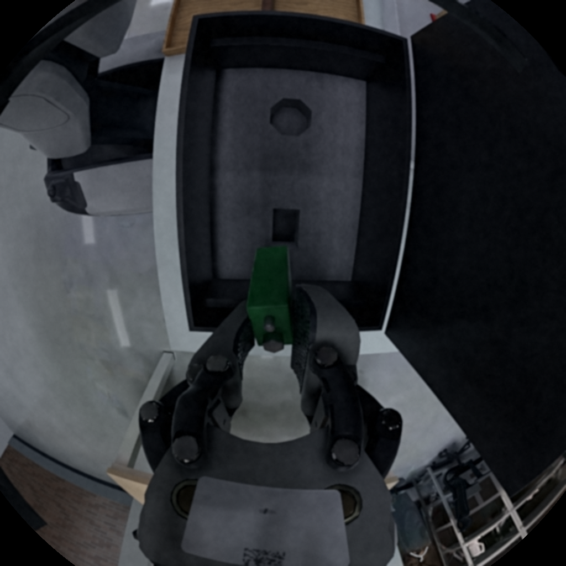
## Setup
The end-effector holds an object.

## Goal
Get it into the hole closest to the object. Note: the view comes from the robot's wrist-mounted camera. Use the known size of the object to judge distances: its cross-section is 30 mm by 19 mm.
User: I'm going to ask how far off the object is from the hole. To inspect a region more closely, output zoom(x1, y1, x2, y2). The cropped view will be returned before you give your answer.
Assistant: zoom(180, 190, 380, 390)
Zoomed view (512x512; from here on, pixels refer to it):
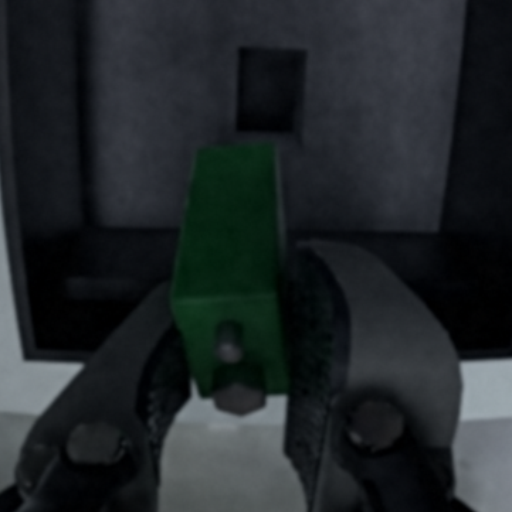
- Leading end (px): x=242, y=195
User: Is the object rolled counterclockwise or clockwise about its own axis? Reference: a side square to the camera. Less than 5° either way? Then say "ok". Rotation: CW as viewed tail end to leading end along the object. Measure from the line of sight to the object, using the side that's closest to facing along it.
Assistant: Counterclockwise
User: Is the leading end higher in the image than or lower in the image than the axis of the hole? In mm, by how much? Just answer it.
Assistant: Lower, 15.8 mm
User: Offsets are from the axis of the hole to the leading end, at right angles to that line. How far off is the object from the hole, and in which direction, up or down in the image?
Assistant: 15.8 mm down
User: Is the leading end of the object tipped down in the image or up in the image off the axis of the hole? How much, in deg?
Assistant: Up, 17°
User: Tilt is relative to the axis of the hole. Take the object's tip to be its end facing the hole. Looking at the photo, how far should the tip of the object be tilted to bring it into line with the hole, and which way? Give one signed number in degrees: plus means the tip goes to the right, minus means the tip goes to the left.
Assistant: -4°
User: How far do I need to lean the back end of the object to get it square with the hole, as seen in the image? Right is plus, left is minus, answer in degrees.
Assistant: 4°
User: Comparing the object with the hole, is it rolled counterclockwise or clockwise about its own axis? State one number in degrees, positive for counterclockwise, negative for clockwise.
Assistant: +9
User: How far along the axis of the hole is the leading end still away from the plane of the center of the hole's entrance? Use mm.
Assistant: Hard to tell when looking along the axis: roughly 37 to 57 mm. A look from the side would settle it.
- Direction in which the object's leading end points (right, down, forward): [0.00, -0.64, 0.77]
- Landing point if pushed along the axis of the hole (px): x=237, y=149
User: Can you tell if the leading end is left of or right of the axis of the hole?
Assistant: Left
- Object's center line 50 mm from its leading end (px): x=234, y=354
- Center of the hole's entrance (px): x=270, y=99
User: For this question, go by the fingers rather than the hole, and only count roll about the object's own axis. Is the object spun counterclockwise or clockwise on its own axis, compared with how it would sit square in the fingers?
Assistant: Counterclockwise
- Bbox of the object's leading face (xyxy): [194, 139, 286, 244]
